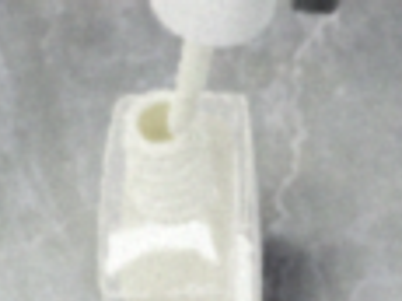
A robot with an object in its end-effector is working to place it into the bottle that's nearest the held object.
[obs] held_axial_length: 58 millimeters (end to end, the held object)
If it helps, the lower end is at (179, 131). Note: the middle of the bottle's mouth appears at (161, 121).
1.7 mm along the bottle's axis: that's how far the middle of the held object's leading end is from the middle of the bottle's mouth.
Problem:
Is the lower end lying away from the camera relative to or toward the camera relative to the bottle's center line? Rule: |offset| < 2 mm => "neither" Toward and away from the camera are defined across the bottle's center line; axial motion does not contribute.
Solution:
Toward

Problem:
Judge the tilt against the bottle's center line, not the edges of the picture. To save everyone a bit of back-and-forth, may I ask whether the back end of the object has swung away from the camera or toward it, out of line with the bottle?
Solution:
Toward

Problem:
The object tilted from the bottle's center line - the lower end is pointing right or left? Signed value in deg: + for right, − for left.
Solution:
-15.5

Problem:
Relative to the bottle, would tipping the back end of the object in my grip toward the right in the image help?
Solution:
No

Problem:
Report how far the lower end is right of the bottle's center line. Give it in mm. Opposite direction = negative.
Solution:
2

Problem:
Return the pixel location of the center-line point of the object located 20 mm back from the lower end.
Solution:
(202, 32)

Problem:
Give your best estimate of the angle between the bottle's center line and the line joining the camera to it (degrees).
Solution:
39.4 degrees

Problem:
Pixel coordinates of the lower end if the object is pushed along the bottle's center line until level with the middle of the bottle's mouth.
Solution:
(180, 139)
